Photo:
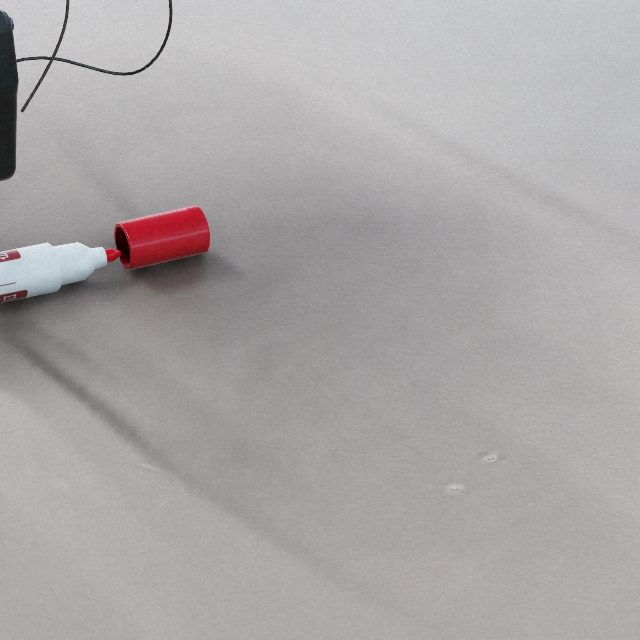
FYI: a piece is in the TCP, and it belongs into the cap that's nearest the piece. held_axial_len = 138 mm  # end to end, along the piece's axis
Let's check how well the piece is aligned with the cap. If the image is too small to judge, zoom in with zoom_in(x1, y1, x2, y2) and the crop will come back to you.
zoom_in(20, 180, 160, 320)
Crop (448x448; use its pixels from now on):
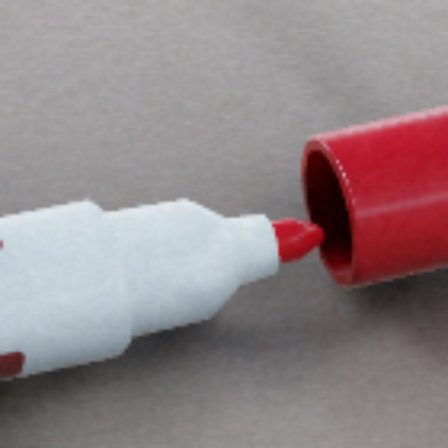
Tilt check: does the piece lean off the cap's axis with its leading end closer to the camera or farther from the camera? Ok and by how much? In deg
farther, 1°
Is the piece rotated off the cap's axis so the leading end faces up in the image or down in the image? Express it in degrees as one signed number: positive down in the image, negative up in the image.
+1
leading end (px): [321, 233]
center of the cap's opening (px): [328, 212]
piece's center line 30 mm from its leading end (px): [51, 288]
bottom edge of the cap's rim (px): [343, 276]
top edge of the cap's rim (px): [313, 149]
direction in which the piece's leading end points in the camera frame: [0.90, -0.20, 0.38]
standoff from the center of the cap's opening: 1.4 mm
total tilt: 2°
